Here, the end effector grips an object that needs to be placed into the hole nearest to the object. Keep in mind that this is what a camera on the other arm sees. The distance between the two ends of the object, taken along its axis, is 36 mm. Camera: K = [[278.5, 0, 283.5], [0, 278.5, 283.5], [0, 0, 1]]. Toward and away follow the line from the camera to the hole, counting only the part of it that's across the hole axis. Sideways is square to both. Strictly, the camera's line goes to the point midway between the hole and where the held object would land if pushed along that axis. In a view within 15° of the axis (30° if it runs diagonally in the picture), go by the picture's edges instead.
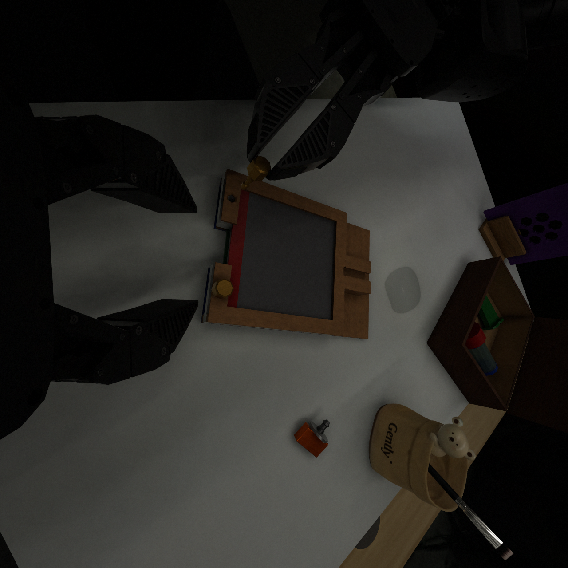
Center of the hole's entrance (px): [231, 197]
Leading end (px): [242, 188]
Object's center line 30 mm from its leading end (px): [259, 168]
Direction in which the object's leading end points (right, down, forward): [-0.56, 0.25, 0.79]
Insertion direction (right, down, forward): [-0.49, 0.14, 0.86]
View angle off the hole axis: 31°
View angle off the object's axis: 42°
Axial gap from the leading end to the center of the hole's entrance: 22 mm
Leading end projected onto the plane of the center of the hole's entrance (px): [233, 199]
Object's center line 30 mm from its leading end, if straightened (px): [256, 171]
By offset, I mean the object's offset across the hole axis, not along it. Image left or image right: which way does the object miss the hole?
Image right
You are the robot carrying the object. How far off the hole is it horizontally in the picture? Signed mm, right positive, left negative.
+2 mm
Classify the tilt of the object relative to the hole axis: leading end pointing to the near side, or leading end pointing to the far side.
Near side
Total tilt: 8°
